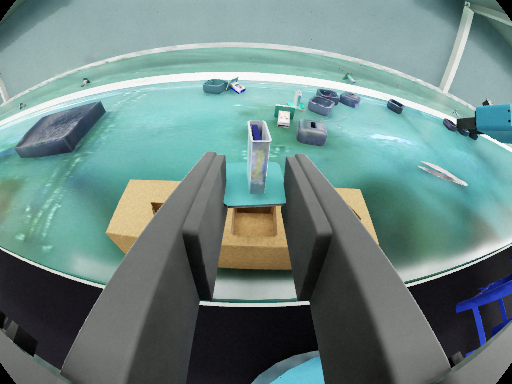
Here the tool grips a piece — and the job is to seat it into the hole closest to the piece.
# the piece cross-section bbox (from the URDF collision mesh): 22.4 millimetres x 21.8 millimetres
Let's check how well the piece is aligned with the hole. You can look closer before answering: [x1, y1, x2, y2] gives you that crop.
[140, 70, 370, 300]
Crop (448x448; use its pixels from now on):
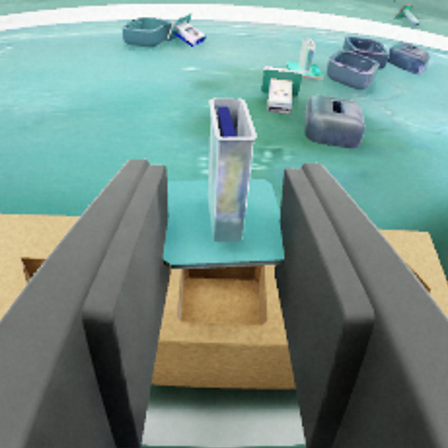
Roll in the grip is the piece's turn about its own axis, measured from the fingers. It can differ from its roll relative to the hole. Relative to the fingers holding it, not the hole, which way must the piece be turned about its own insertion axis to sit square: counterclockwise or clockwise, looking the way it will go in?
Clockwise
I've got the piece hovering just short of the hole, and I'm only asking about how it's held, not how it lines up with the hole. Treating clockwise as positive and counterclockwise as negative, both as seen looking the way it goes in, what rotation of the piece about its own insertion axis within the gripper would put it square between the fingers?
6°
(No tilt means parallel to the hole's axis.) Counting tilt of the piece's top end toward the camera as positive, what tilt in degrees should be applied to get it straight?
4°
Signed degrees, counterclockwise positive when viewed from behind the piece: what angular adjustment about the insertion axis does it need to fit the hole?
-7
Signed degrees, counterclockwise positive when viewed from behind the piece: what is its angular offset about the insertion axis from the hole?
+7
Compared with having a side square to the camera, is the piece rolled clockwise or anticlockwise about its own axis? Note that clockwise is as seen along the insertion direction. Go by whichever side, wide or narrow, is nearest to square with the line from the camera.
Anticlockwise
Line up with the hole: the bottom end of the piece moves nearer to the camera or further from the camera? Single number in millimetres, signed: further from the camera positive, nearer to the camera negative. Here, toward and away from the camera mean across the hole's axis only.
10.3
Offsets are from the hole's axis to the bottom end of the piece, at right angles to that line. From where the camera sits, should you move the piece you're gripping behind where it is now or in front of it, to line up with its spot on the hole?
Behind
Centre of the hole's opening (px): [222, 285]
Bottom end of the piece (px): [222, 226]
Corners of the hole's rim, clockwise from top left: [183, 249], [263, 252], [267, 325], [176, 321]
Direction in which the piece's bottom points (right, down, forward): [-0.05, 0.71, 0.70]
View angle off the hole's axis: 35°
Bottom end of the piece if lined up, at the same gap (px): [230, 189]
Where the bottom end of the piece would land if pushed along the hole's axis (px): [216, 318]
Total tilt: 4°
